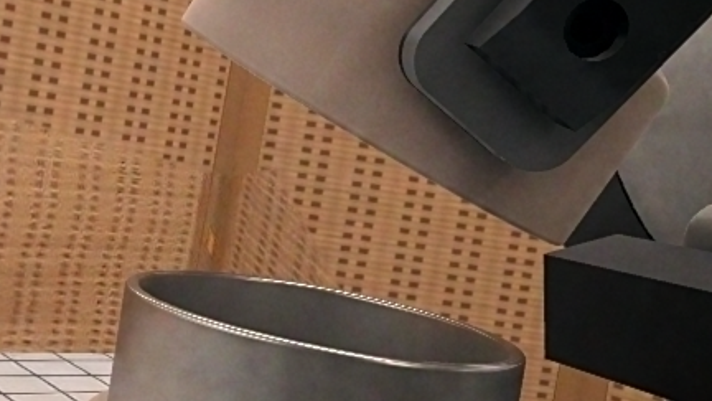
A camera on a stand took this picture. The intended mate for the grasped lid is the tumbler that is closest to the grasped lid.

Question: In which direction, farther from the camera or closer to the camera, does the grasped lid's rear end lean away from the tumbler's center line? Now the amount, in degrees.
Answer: 4.5° closer

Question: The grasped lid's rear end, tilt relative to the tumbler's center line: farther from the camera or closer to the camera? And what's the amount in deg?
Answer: 4.5° closer

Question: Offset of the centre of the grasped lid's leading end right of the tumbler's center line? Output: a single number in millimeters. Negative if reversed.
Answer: 2.2

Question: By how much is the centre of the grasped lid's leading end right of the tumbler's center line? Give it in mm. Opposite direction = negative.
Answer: 2.2

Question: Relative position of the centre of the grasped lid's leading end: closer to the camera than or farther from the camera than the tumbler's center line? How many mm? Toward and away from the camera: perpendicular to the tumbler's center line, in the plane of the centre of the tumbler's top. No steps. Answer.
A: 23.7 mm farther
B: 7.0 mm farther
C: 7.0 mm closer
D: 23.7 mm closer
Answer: B

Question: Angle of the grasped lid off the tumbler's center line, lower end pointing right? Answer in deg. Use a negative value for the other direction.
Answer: -23.1
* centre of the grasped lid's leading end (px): (361, 127)
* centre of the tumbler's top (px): (316, 310)
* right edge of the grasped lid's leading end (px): (556, 242)
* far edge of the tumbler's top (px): (322, 285)
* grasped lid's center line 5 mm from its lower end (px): (380, 99)
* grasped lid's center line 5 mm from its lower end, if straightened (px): (367, 94)
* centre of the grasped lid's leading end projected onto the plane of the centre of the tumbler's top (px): (332, 306)
